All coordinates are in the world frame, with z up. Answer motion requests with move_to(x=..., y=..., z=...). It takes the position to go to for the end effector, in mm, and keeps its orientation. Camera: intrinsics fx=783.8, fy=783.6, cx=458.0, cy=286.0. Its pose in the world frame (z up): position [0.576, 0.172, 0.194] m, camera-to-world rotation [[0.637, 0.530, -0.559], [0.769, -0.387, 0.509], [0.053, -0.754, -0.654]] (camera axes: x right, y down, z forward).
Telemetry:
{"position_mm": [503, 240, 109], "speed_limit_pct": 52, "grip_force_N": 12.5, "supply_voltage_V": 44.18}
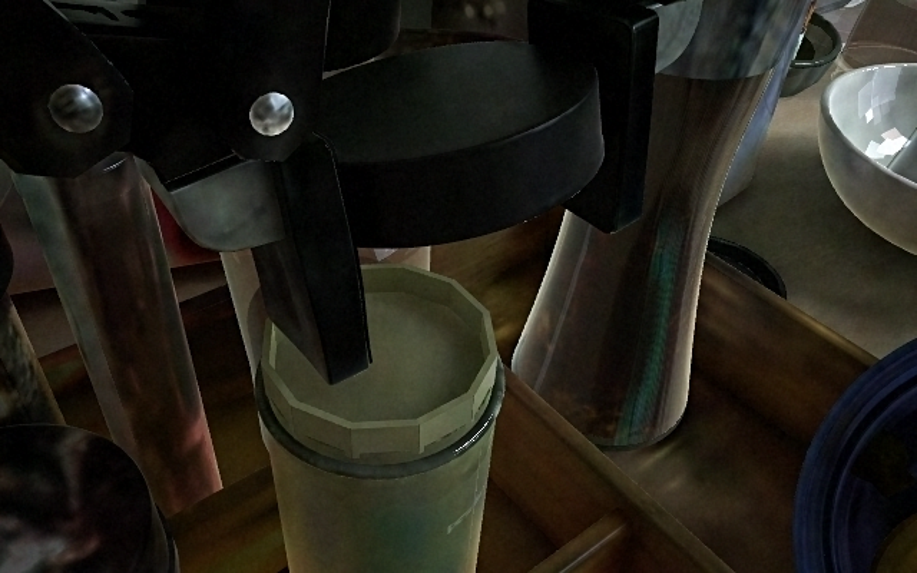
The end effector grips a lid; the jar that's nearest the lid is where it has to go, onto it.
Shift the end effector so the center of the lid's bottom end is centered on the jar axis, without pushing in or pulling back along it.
move_to(x=496, y=233, z=109)
